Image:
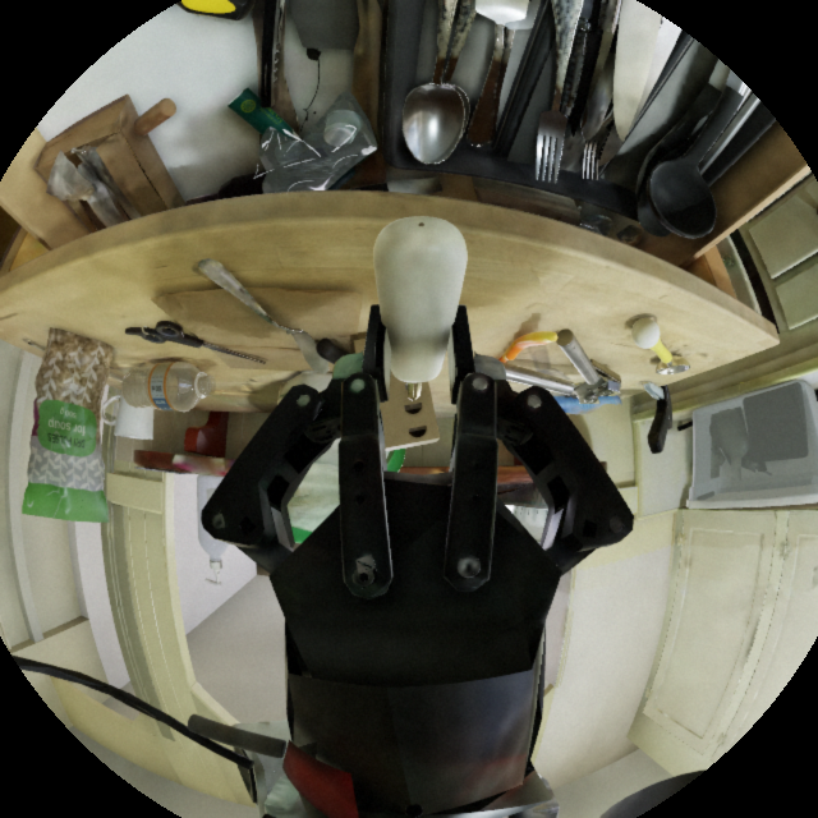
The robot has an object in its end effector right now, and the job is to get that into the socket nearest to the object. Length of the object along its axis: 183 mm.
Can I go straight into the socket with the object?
No. Swing the object's rear end 4° toward the bottom of the picture, pivoting on its leading end. Move the object 3 mm toward the bottom of the picture. Then slide it straight in.
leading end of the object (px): (414, 400)
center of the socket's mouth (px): (413, 408)
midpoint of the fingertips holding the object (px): (417, 319)
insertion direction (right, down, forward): [0.02, 0.18, 0.98]
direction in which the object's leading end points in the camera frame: [0.00, 0.24, 0.97]
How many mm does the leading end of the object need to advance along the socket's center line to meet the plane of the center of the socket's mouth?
Unclear from nearly end-on: probably 3 to 31 mm. A look from the side would settle it.
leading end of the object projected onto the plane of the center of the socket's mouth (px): (414, 404)
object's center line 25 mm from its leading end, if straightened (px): (414, 392)
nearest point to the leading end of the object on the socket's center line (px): (413, 404)
